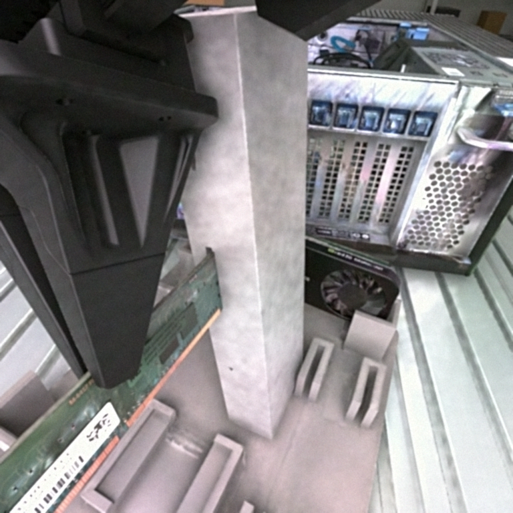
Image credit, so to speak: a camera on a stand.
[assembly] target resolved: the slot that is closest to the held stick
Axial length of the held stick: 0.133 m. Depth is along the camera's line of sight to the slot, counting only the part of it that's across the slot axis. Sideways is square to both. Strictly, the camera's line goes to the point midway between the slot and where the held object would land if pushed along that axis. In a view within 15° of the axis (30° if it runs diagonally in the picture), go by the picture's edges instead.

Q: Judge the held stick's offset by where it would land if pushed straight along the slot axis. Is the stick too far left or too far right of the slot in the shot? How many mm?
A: Right, 2 mm
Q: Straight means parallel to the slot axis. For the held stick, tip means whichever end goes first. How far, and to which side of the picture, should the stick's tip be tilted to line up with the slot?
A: 2° to the left
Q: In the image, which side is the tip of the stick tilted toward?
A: Right
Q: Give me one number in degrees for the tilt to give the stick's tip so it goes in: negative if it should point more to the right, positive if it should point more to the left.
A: +2°
